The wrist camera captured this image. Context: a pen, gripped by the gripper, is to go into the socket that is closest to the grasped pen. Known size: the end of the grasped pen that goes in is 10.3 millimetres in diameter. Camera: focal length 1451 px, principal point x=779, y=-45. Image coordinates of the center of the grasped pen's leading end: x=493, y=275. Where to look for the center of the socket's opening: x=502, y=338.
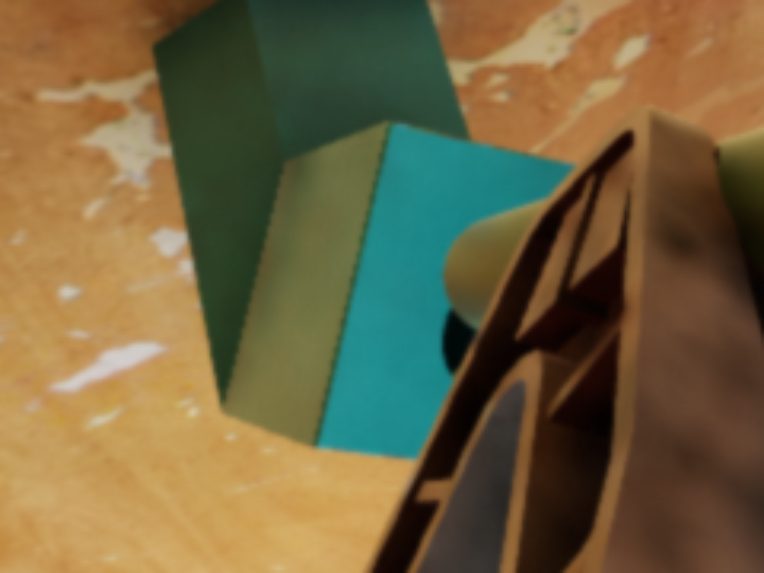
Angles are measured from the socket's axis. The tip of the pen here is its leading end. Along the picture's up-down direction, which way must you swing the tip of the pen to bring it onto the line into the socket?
Upward
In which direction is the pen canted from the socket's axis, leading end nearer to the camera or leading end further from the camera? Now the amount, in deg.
1 degree nearer
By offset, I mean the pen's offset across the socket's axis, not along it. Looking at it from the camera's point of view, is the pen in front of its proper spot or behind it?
front
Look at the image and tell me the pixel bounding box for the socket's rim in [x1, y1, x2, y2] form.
[442, 275, 560, 402]
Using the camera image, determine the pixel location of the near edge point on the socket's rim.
x=442, y=338
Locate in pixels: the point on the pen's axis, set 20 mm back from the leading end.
x=588, y=257
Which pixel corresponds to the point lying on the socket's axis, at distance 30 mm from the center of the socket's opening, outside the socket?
x=634, y=346
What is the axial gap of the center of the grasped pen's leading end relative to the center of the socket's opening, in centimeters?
1.48
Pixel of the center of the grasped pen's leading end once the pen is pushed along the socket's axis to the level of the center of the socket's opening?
x=440, y=277
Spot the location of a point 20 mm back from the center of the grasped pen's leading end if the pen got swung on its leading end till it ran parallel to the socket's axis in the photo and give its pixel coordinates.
x=584, y=270
